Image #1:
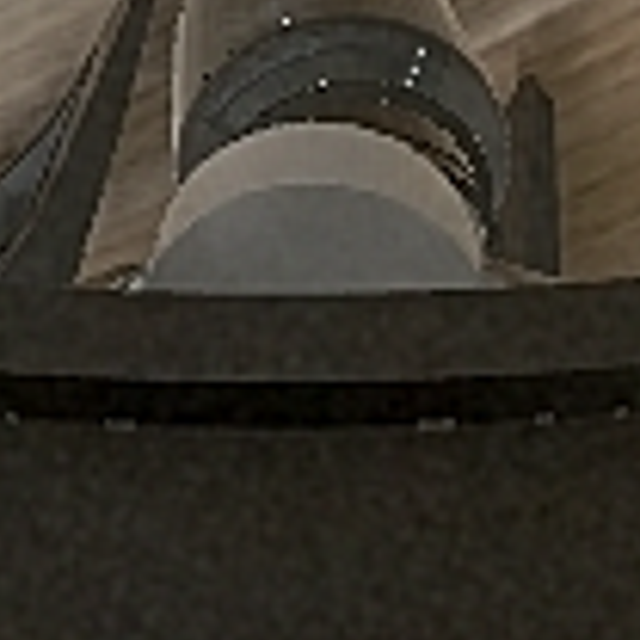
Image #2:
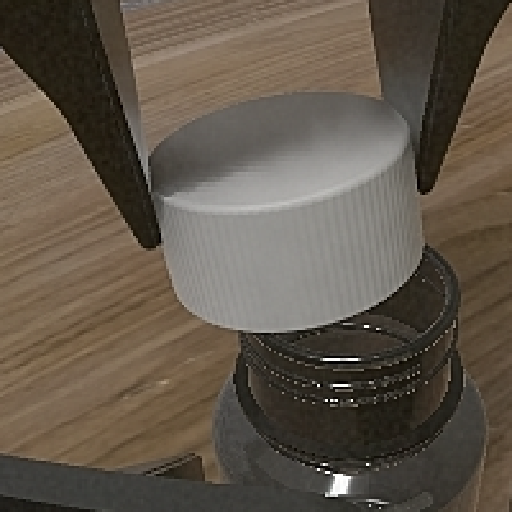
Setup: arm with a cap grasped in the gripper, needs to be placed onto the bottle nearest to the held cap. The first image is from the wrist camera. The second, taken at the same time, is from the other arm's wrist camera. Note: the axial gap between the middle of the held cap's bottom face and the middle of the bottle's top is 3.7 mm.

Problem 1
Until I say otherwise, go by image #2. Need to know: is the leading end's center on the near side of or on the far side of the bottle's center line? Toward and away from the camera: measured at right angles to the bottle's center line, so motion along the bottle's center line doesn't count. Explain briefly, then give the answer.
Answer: Image #2: leading end at [296, 255], bottle at [348, 284]
Image #1: leading end at [317, 268], bottle at [370, 277]
Let g be the gap along the axis, d the offset away from image #2's camera, and s the offset to the right in image #2
s ≈ -7.4 mm
In image #2 it looks 4.3 mm out along the axis: 0.78 g + 0.62 d + 0.02 s = 4.3
In image #1 it looks -2.5 mm out along the axis: 0.54 g - 0.77 d + 0.35 s = -2.5
Solving: g = 3.7 mm, d = 2.5 mm
=> Far side
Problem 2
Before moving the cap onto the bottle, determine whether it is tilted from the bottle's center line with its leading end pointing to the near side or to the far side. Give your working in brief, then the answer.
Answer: If it were straight, the cap would be seen about 54° from end-on
It's seen about 59° from end-on
Its rear end leans 59 - 54 = 5° to the far side, so its leading end points to the near side
=> Near side
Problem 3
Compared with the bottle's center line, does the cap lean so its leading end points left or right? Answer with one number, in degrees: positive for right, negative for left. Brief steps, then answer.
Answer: Leading end at [296, 255]
10 mm back along its center line: [285, 195]
If it were straight, that would be at [294, 197]
The difference has a component of 9.5 px left
At about 7.12 px/mm, that's 9.5 / 7.12 = 1.3 mm
Its rear end leans asin(1.3 / 10) = 7° that way, so its leading end points right
=> 7
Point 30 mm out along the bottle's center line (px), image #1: [407, 424]
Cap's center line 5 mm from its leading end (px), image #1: [316, 286]
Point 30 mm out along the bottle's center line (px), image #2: [348, 98]
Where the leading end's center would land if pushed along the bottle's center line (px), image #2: [297, 274]
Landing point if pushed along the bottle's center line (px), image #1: [314, 252]
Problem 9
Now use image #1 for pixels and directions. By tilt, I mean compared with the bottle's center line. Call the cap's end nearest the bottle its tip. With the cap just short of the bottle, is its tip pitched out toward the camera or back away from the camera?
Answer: Back away from the camera
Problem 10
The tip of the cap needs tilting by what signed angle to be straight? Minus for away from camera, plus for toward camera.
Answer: +7°
